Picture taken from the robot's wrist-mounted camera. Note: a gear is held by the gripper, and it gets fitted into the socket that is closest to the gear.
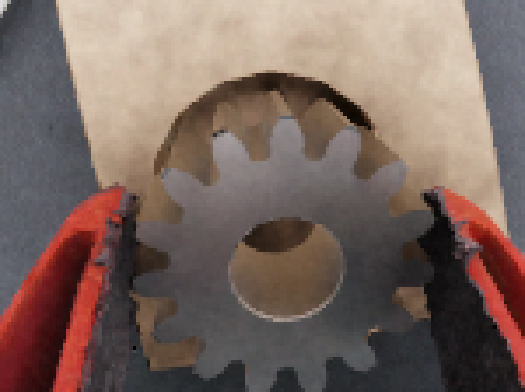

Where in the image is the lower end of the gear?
(273, 212)
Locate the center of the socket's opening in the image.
(272, 195)
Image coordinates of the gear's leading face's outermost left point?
(150, 212)
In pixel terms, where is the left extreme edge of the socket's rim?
(150, 191)
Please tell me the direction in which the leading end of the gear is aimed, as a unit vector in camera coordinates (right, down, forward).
[0.01, -0.06, 1.00]
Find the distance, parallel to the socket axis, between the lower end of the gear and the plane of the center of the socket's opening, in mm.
Unclear from nearly end-on: roughly 1 to 13 mm. A side view would settle it.
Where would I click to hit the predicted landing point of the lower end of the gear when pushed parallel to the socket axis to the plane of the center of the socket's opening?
(274, 207)
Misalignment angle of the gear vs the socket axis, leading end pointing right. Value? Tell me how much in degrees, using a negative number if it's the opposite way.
-6
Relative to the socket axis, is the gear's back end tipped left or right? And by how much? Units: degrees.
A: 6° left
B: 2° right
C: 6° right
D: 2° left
C
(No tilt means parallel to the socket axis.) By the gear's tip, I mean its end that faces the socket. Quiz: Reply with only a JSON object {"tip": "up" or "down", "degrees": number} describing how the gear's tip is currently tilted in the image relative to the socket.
{"tip": "up", "degrees": 4}
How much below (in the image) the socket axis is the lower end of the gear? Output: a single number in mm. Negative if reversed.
+2.2
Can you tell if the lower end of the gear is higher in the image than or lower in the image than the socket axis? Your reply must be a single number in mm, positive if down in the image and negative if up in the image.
+2.2
